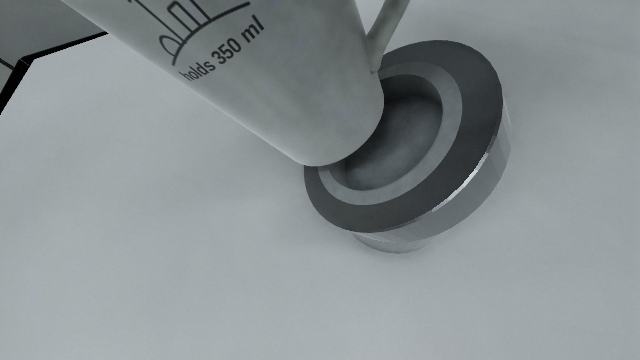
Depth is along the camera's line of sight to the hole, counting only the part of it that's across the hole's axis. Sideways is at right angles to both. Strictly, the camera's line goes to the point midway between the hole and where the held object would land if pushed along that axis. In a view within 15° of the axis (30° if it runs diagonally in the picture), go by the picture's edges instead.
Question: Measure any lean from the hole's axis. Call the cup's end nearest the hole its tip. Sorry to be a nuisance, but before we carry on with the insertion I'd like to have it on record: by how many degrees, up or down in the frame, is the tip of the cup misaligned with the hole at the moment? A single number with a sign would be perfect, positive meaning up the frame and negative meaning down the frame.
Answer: -10°

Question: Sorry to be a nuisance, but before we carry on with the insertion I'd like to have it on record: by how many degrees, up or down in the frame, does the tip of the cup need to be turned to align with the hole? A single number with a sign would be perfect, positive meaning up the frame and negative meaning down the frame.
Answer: +10°

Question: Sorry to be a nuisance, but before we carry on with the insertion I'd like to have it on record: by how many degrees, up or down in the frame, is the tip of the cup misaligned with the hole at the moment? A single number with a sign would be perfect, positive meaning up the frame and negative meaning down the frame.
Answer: -10°

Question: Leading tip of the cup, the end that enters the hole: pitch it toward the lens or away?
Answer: Toward the lens

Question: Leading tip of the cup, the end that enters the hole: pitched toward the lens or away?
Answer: Away

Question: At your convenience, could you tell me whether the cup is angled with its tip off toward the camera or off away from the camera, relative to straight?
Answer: Away

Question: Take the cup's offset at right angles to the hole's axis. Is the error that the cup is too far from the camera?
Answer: Yes
